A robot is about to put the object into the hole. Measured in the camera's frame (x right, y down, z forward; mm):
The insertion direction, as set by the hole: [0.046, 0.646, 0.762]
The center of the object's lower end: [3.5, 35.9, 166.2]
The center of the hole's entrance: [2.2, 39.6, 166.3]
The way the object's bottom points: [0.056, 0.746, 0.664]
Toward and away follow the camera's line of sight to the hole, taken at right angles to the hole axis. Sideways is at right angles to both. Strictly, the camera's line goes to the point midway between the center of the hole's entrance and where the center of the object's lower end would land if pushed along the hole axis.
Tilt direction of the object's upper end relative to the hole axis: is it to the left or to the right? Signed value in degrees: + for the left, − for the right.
0
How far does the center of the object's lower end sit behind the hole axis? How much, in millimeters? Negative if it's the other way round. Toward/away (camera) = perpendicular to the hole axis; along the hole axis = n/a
2.7
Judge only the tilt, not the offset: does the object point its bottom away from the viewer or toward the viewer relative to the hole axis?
Toward
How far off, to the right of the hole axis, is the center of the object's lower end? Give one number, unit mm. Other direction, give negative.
1.5
